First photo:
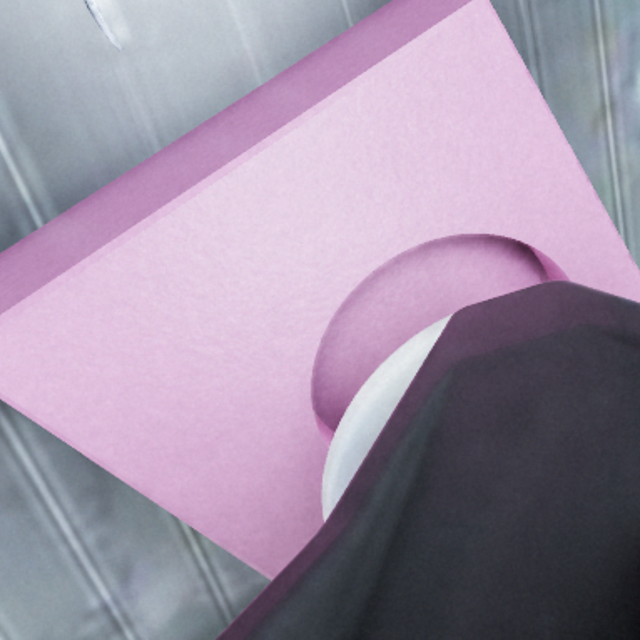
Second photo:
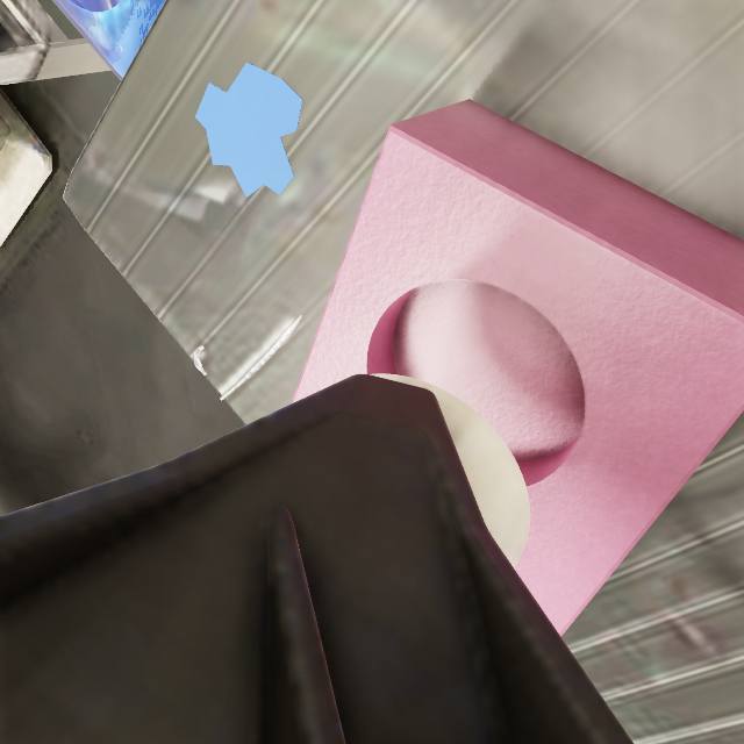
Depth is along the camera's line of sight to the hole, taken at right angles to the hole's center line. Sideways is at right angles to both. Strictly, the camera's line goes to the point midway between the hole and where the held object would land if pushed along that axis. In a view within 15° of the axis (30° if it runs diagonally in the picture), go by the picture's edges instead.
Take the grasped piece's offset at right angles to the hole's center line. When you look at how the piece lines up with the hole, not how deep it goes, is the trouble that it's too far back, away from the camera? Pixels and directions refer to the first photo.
No
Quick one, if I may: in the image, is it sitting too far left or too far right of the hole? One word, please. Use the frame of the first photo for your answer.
left
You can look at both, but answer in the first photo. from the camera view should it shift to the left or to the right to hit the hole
to the right
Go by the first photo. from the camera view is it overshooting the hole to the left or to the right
to the left
